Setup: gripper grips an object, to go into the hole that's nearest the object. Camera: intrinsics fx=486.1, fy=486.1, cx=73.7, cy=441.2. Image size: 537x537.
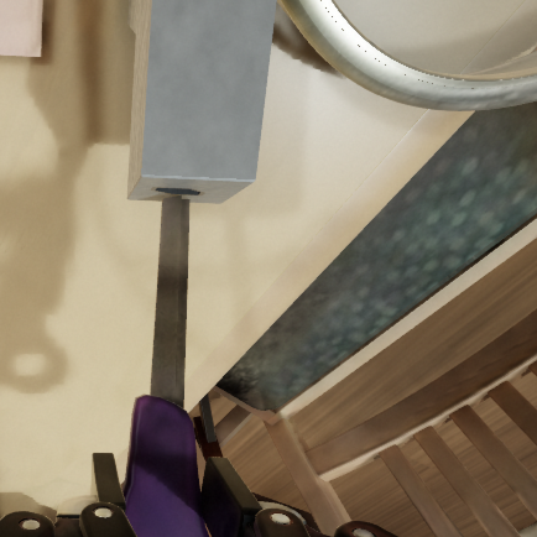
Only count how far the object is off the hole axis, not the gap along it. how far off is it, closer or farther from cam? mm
farther, 3.9 mm

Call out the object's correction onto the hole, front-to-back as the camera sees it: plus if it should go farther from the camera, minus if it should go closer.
-3.9 mm

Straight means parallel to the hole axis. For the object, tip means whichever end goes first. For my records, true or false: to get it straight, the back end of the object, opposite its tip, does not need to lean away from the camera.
False

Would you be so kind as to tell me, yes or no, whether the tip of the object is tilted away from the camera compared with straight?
Yes

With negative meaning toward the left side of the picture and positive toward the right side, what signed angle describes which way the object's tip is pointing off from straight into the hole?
-2.6°

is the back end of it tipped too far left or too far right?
right
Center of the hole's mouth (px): (178, 191)
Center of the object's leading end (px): (176, 196)
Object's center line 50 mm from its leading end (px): (170, 353)
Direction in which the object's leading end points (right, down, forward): [0.00, -0.99, -0.16]
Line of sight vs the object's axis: 72.9°

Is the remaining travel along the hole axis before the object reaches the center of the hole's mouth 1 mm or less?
Yes
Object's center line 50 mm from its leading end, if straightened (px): (163, 353)
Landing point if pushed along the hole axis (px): (176, 194)
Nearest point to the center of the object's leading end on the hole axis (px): (177, 193)
